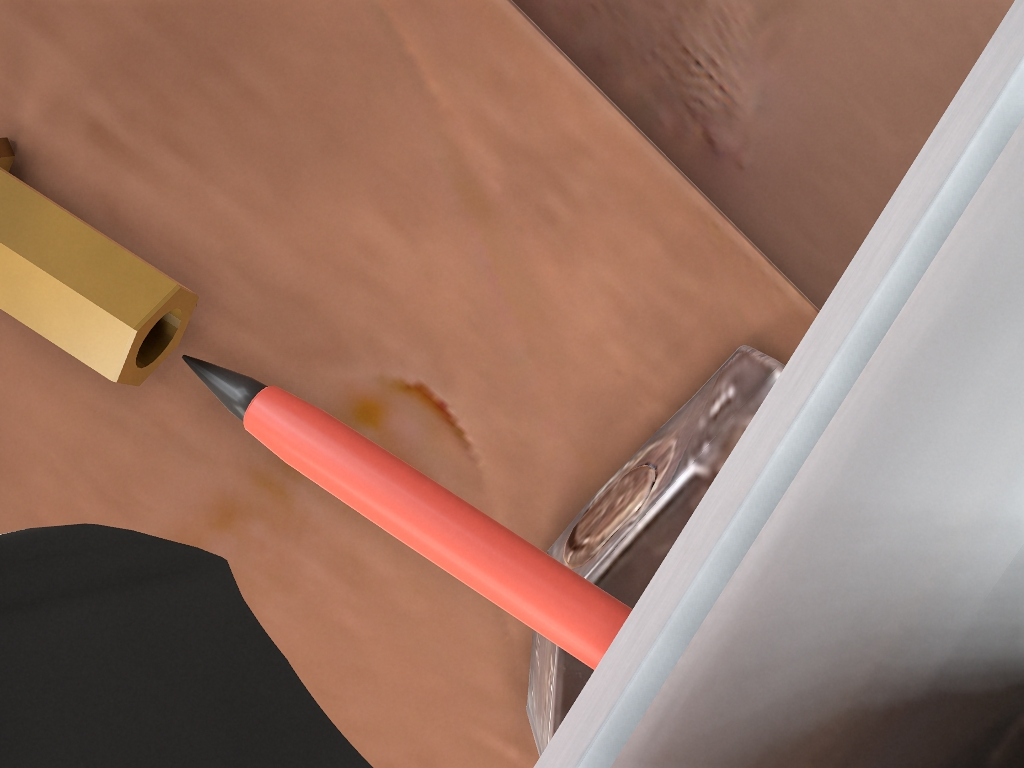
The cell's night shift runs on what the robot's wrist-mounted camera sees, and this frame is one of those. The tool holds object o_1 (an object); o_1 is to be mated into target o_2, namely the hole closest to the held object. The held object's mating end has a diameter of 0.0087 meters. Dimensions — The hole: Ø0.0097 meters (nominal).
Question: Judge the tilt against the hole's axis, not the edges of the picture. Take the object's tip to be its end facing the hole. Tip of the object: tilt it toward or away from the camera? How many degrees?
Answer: Toward, 10°
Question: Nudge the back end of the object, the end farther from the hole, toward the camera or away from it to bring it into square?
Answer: Away from it
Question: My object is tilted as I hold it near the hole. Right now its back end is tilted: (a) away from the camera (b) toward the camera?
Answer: b
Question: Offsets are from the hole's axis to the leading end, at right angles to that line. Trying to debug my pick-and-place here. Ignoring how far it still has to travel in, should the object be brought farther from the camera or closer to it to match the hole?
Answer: Closer
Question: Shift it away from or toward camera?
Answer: Toward
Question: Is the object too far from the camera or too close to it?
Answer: Too far from the camera, by 4.7 mm.
